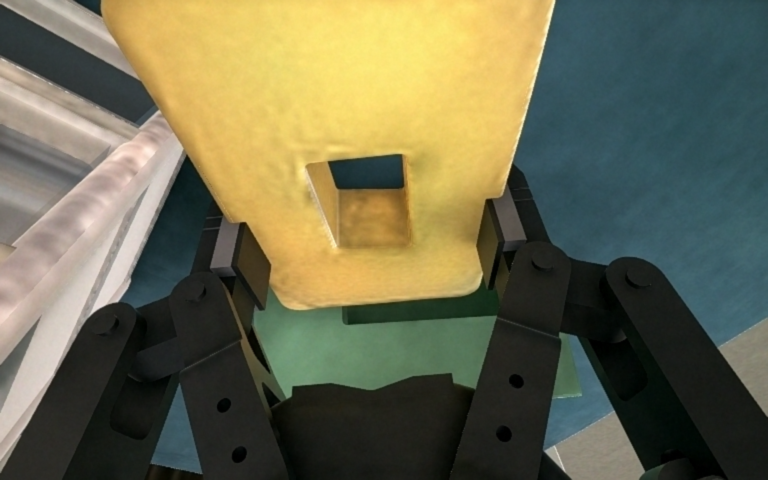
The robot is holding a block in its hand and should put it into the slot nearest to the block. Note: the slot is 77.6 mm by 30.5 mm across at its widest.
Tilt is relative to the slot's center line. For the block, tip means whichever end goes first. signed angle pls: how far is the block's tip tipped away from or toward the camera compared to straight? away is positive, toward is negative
-10°
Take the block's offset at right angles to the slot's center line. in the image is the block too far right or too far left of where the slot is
too far left
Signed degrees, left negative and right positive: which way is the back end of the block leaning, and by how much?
-8°
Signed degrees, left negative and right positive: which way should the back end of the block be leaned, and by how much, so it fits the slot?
+8°
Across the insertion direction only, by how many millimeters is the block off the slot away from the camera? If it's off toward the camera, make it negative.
-7.0 mm
